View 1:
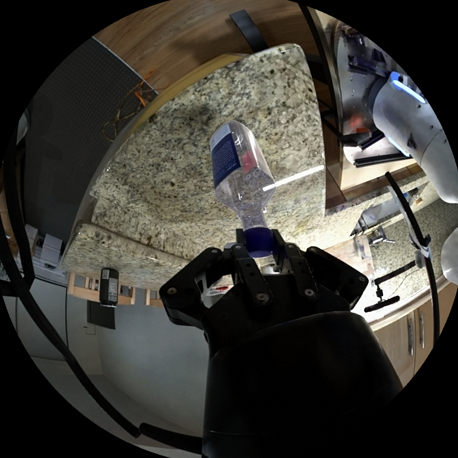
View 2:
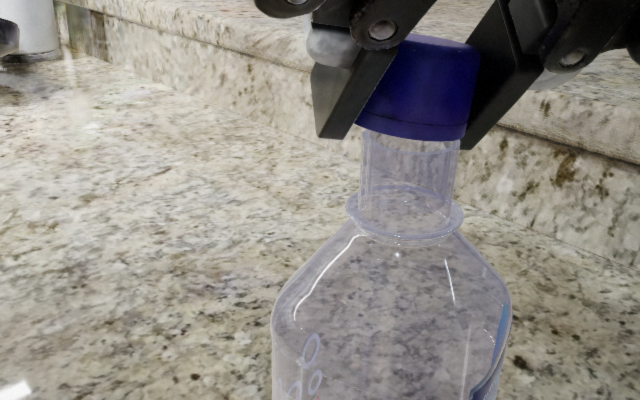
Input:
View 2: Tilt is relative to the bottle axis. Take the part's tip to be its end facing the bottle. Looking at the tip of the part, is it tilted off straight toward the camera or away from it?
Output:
Toward

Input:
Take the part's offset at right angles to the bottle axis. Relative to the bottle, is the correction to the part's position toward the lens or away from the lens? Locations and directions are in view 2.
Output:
Toward the lens

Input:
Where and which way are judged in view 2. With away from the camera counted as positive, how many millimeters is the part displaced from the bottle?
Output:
2 mm

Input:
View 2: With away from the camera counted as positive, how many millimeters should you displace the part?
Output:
-2 mm

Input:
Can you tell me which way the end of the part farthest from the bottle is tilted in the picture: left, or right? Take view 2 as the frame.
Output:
Right

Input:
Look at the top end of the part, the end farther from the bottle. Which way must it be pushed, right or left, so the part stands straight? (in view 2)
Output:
Left

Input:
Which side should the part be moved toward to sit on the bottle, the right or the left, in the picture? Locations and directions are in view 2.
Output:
right

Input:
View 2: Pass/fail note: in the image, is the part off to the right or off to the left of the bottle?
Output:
Off to the left
